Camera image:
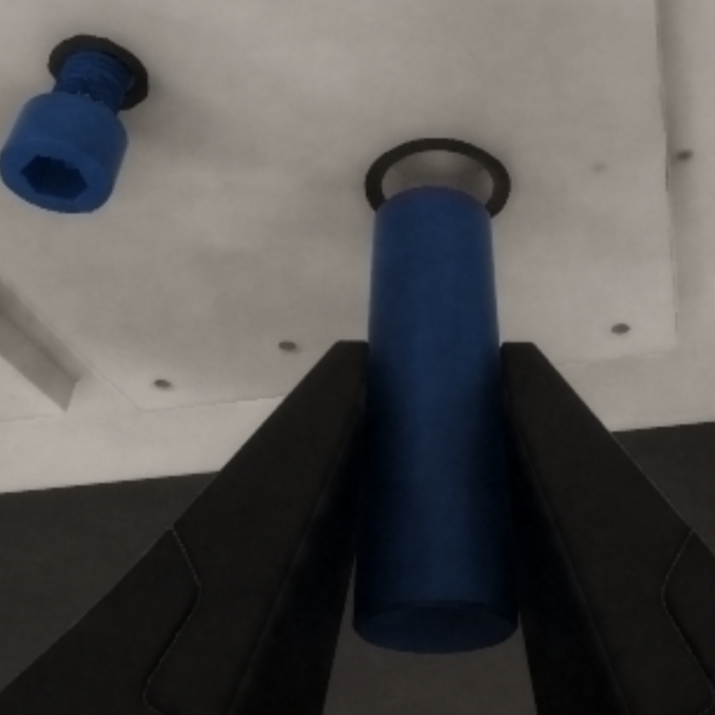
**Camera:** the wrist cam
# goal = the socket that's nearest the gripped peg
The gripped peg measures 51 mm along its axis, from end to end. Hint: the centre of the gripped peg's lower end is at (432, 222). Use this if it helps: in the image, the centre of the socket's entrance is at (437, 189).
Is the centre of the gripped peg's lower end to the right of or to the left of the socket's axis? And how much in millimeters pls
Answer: left, 1 mm
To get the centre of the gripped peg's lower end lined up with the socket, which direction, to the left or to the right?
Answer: right
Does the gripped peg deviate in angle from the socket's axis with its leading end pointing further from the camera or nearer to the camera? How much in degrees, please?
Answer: 0°
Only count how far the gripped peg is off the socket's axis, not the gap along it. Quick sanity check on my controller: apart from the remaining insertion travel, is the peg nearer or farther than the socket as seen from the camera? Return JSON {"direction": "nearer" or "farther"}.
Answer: {"direction": "nearer"}
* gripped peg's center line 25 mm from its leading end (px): (431, 389)
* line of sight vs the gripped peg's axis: 50°
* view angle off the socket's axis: 49°
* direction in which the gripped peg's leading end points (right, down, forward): [-0.01, -0.72, 0.69]
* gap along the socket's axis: 11 mm
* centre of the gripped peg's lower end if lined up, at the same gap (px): (436, 247)
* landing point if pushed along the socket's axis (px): (433, 164)
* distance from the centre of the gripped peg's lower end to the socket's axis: 5 mm
